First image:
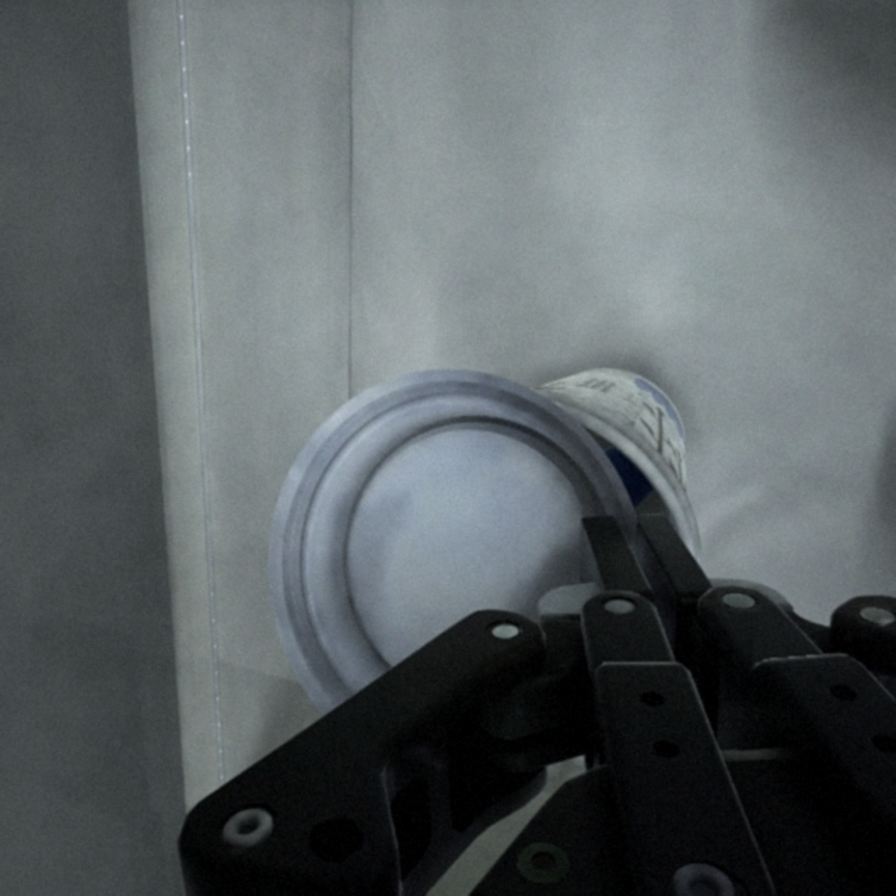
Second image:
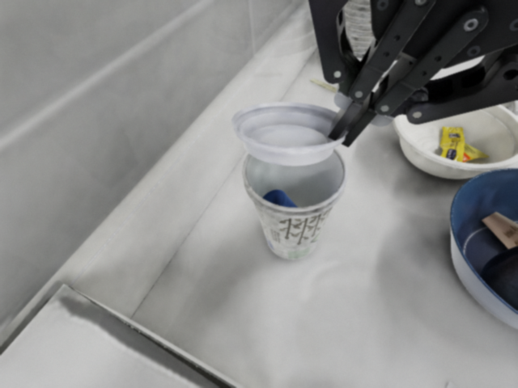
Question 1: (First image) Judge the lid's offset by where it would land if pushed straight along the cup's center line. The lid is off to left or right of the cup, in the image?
Left

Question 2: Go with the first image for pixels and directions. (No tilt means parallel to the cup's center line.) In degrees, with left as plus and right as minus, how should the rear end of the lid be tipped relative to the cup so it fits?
-2°

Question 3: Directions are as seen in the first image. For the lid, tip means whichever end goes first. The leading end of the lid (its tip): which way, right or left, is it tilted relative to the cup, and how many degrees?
Right, 2°

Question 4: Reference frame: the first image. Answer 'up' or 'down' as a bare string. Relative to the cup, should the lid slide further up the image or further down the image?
down

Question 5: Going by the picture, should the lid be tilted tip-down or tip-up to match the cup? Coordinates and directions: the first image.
tip-up
